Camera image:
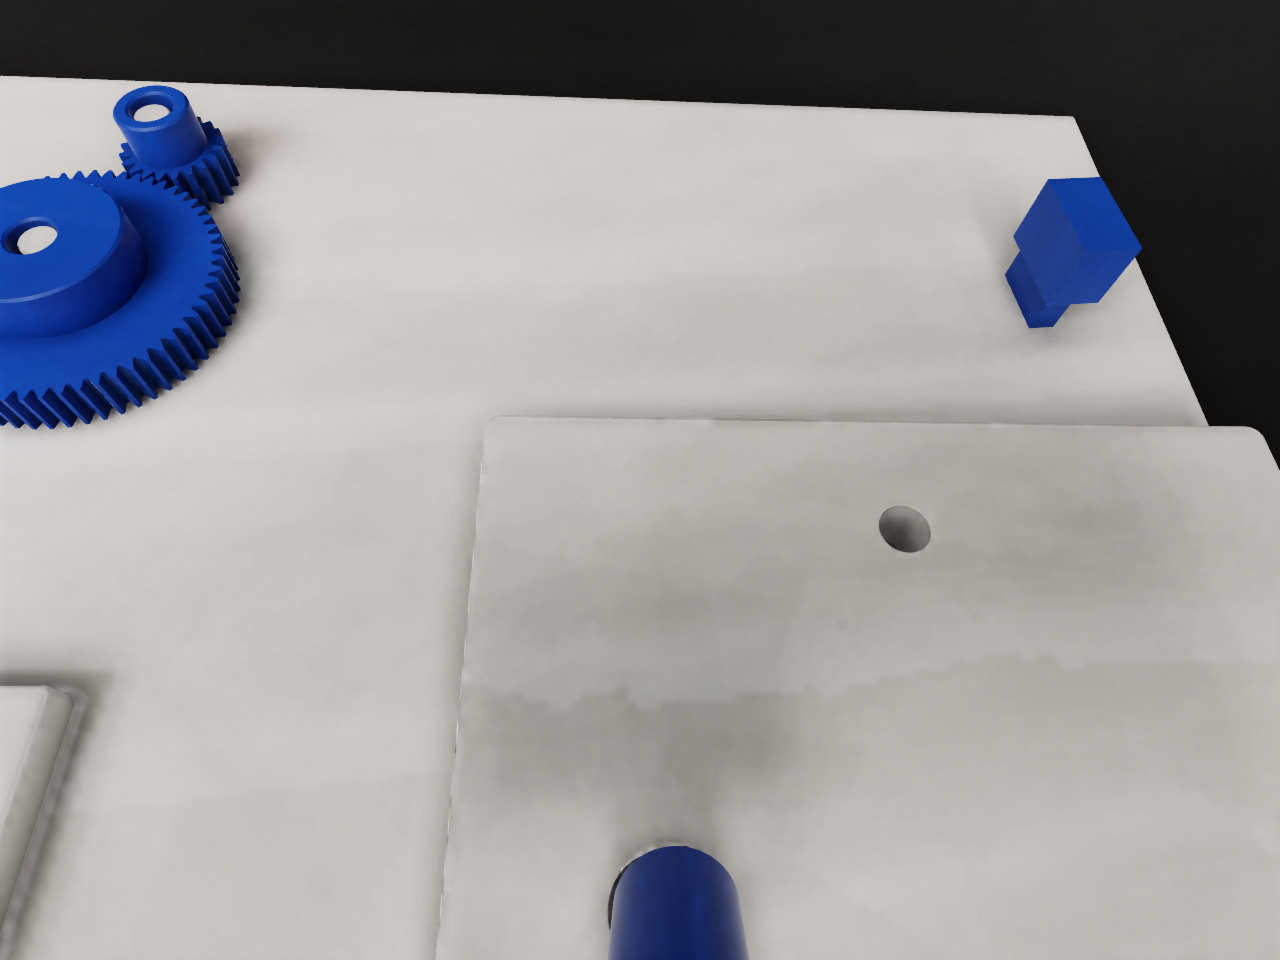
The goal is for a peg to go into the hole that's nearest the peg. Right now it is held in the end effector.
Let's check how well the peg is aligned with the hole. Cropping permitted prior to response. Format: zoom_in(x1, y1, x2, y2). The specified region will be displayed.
zoom_in(550, 760, 750, 960)
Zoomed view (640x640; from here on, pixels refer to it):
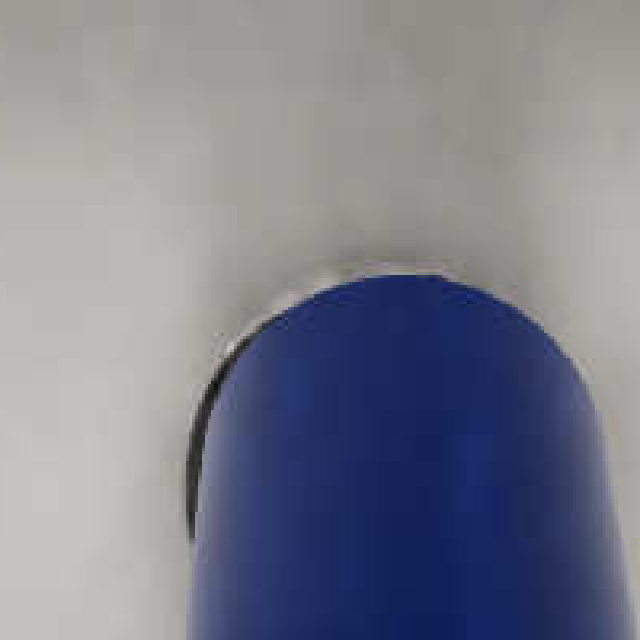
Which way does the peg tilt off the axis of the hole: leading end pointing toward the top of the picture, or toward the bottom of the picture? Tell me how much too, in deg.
31° up
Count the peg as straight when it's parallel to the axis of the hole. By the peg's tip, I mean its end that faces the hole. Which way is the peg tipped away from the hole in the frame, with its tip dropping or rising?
rising
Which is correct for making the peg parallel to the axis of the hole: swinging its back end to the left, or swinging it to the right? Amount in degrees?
4° right
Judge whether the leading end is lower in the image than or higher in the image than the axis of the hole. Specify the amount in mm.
0.4 mm higher
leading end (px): [405, 467]
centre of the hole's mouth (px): [383, 483]
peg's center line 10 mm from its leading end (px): [409, 625]
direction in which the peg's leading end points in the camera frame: [0.03, -0.03, 1.00]
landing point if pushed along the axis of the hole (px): [385, 472]
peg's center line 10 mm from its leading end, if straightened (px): [430, 460]
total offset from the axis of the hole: 0.4 mm
